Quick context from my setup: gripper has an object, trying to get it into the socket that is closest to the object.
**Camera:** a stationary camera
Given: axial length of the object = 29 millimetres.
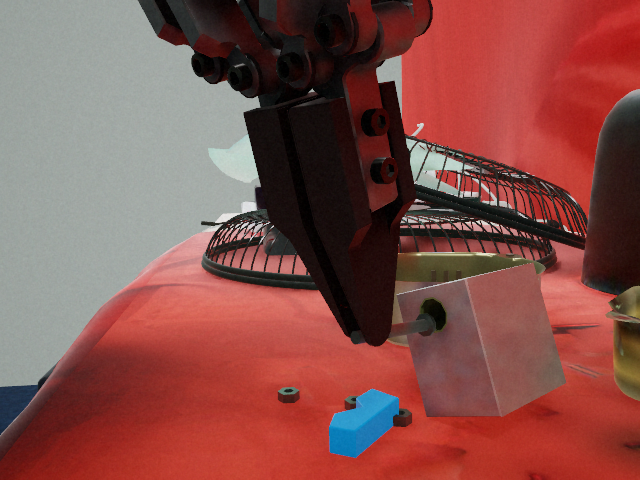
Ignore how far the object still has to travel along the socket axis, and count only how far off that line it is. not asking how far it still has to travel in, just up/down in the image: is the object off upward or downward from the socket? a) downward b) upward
a
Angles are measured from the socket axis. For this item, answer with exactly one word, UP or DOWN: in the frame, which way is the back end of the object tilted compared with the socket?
UP
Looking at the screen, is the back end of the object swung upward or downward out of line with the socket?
upward
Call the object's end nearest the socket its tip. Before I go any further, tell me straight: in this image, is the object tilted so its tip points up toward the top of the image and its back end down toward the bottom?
No
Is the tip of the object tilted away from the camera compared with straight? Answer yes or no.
yes
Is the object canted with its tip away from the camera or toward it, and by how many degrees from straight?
Tip away from the camera, 2°
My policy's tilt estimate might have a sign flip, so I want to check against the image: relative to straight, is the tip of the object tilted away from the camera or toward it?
The tip is tilted away from the camera.
